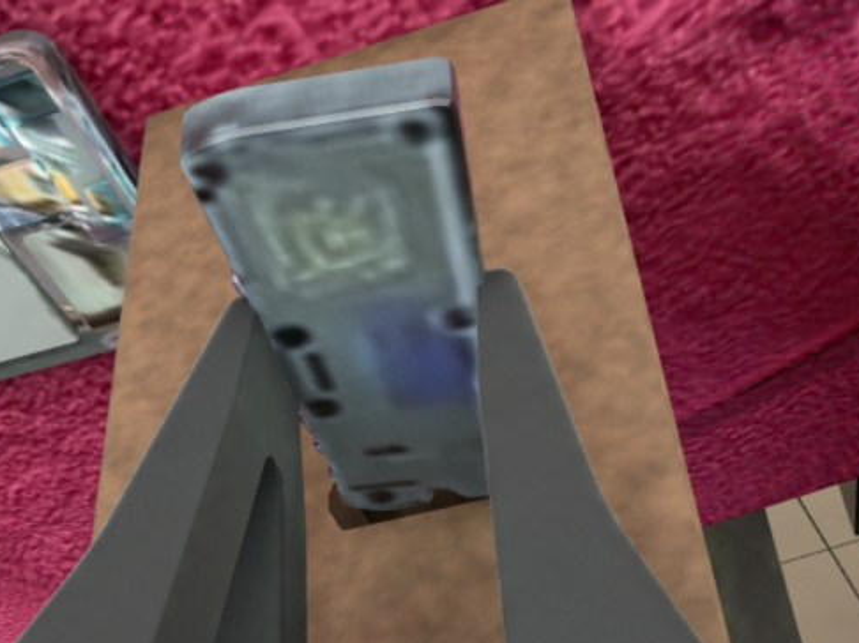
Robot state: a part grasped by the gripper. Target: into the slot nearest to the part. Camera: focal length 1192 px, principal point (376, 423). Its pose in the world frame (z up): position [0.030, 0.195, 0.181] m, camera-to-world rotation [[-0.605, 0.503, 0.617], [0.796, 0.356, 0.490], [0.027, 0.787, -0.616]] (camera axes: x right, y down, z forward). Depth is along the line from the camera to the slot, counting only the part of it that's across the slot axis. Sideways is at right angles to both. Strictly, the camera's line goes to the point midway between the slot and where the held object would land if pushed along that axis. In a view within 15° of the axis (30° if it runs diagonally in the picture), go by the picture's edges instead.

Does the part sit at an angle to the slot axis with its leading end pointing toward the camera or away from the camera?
Away
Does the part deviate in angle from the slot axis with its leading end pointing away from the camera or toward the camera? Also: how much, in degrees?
Away, 10°
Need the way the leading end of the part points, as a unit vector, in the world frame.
[0.66, 0.74, -0.13]
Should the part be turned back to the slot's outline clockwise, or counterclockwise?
counterclockwise
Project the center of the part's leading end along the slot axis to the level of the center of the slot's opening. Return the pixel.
(433, 493)
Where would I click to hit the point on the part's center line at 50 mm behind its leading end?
(346, 233)
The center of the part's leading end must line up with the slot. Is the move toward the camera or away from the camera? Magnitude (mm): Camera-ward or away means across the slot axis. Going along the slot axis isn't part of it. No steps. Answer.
Away, 2.0 mm
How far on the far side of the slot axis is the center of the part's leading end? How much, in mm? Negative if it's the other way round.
-2.0
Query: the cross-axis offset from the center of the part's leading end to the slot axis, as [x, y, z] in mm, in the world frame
[0.2, -0.1, -2.0]
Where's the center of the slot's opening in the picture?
(430, 481)
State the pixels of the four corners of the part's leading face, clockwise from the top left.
(358, 481), (505, 466), (507, 500), (358, 514)
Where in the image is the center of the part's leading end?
(431, 490)
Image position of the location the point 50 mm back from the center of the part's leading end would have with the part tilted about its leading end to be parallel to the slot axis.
(272, 196)
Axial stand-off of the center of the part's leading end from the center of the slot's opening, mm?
0.8 mm
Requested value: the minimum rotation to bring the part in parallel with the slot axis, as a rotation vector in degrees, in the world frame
[6, -4, 8]
